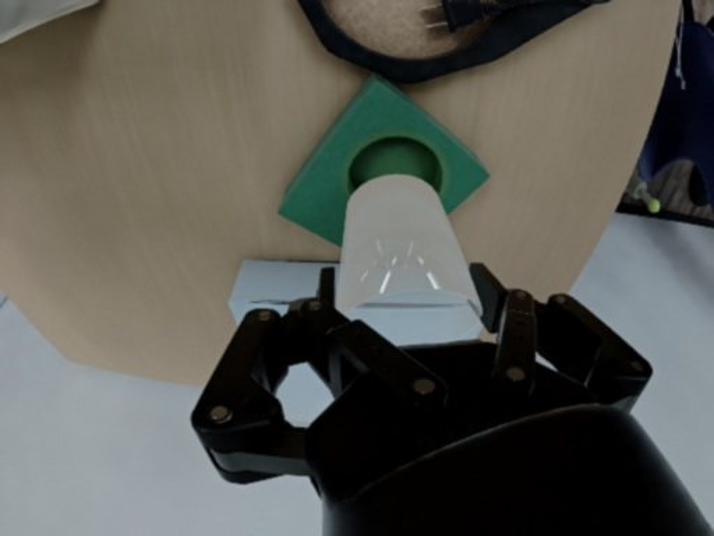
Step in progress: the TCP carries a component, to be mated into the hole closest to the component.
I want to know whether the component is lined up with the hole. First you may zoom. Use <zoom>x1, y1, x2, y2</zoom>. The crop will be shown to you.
<zoom>260, 80, 560, 380</zoom>
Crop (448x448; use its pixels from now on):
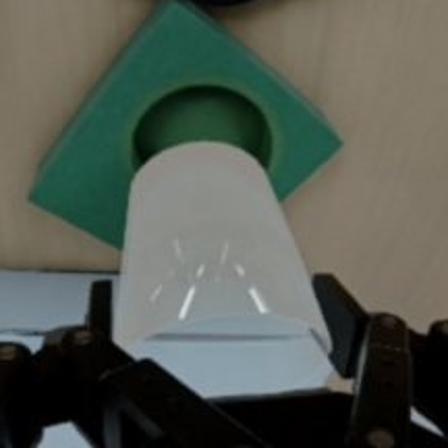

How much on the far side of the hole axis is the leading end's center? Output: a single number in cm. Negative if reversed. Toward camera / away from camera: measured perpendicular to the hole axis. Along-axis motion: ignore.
0.75

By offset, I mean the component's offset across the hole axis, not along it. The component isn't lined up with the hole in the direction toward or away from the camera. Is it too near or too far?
Too far

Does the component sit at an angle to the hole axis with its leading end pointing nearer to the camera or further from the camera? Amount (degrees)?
Nearer, 10 degrees

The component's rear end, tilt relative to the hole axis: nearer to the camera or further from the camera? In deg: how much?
Further, 10 degrees
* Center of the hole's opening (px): (202, 151)
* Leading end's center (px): (199, 196)
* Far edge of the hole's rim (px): (212, 208)
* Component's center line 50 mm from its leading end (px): (213, 294)
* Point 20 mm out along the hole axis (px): (207, 174)
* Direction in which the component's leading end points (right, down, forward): [-0.03, -0.82, 0.58]
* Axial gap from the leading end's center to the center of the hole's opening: 2.45 cm
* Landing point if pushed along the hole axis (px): (194, 166)
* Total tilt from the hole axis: 10 degrees
